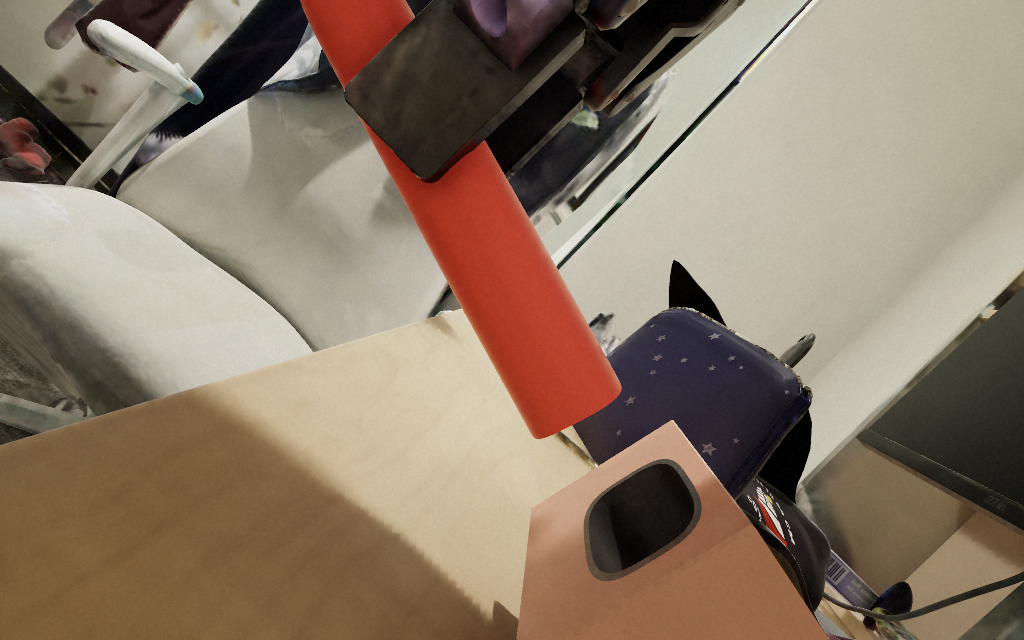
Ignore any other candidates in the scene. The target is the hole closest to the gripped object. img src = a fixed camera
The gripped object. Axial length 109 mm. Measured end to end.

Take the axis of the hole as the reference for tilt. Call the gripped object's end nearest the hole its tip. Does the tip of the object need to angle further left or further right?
Further right

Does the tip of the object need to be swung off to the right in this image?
Yes.

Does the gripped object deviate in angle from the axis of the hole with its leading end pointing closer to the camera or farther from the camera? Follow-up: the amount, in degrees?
closer, 1°

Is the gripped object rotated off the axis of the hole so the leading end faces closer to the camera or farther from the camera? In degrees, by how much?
closer, 1°

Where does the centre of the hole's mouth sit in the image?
(636, 511)

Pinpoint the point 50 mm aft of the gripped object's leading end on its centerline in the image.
(457, 187)

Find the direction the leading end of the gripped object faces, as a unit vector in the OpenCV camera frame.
[0.48, 0.88, 0.00]

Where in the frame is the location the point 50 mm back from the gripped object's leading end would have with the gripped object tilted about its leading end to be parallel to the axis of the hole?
(439, 197)

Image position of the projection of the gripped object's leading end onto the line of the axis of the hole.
(569, 410)

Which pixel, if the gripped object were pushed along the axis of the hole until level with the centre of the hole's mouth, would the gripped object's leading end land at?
(643, 504)

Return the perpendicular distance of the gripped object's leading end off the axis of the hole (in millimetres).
2.2 mm
